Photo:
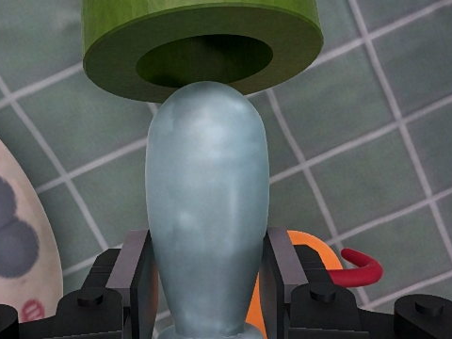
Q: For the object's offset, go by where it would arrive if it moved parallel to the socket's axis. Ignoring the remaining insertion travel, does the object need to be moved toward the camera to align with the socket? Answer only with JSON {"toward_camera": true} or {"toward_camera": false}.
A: {"toward_camera": true}

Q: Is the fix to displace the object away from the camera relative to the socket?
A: No

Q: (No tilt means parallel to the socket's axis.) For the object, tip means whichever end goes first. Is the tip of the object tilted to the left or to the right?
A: The tip is tilted to the right.

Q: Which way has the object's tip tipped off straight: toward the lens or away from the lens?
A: Toward the lens, by 12.0°.

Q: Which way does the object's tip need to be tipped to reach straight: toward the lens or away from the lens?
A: Away from the lens, by 12.0°.

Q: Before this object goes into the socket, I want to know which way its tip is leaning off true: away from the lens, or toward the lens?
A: Toward the lens
